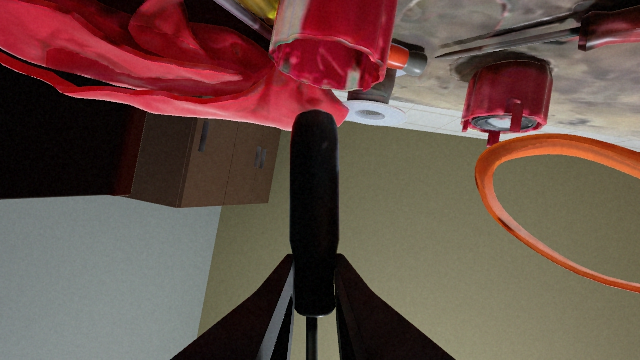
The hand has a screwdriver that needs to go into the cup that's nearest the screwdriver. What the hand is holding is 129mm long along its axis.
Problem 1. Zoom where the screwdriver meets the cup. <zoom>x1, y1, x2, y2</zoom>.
<zoom>180, 0, 500, 320</zoom>
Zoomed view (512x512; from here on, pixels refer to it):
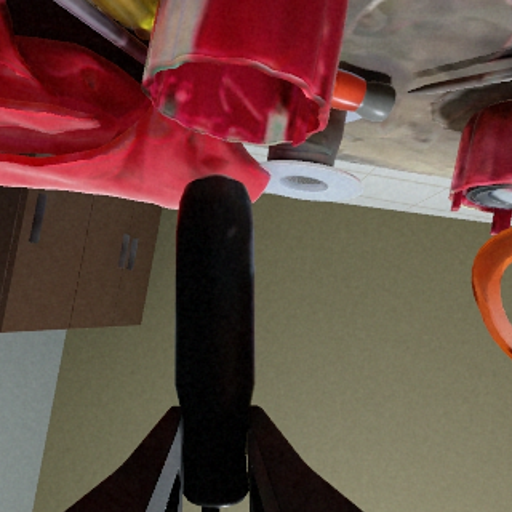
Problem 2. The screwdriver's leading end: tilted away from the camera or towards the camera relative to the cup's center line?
Away
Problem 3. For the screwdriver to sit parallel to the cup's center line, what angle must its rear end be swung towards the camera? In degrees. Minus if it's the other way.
-6
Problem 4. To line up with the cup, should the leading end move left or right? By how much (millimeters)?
Right, 2 mm
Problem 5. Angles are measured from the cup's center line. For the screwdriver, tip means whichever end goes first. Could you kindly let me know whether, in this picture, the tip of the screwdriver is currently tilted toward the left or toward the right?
The tip is tilted toward the left.
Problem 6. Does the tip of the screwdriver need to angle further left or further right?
Further right
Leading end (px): (215, 180)
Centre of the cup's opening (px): (235, 109)
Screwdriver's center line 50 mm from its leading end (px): (215, 369)
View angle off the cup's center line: 67 deg
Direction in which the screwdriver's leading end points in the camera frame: [0.00, -0.99, 0.12]
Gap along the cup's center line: 20 mm
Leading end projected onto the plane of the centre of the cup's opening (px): (228, 107)
